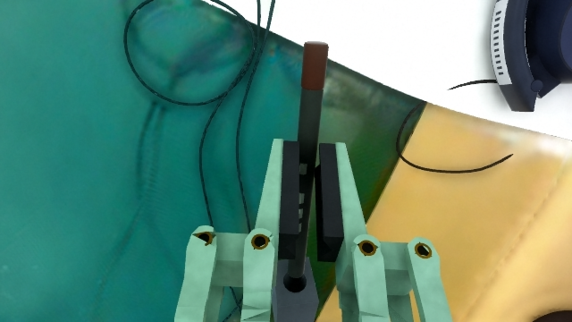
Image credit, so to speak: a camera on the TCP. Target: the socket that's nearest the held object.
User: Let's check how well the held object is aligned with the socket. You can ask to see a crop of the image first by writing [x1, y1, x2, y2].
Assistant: [250, 220, 350, 320]
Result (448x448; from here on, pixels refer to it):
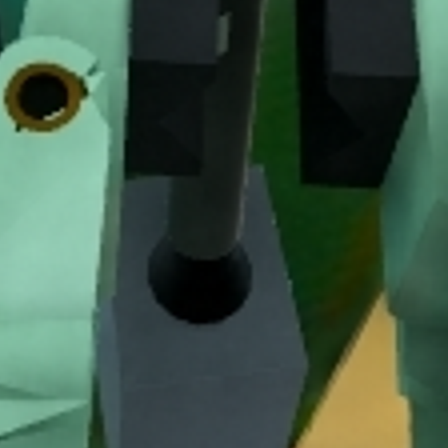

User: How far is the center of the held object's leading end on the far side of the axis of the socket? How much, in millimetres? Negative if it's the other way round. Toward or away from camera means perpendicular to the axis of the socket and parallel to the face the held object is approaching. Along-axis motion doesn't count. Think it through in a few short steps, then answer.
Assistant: Leading end at (202, 236), socket at (199, 272)
Gap along the axis ≈ 13.9 mm
Pushed straight in, it lands at (196, 283)
Its miss has a component of 10.6 px nearer to the camera
Scale that way ≈ 6.53 px/mm
Offset = 10.6 / 6.53 = 1.6 mm
Answer: -1.6

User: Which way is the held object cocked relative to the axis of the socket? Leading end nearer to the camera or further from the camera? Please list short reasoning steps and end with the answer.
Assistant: Leading end at (202, 236)
30 mm back along its center line: (218, 64)
If it were straight, that would be at (218, 117)
The difference has a component of 57.4 px further from the camera
At about 6.75 px/mm, that's 57.4 / 6.75 = 8.5 mm
Its rear end leans asin(8.5 / 30) = 16° that way, so its leading end points nearer to the camera
Answer: Nearer

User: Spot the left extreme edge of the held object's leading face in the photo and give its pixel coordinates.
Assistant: (164, 230)

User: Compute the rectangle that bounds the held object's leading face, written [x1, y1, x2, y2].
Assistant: [164, 208, 239, 265]

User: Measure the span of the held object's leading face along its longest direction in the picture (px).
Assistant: 75

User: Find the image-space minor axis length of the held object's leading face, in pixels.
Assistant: 56

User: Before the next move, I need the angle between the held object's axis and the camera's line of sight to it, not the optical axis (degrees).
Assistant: 45

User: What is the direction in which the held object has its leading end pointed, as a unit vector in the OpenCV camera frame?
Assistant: [-0.05, 0.89, 0.45]
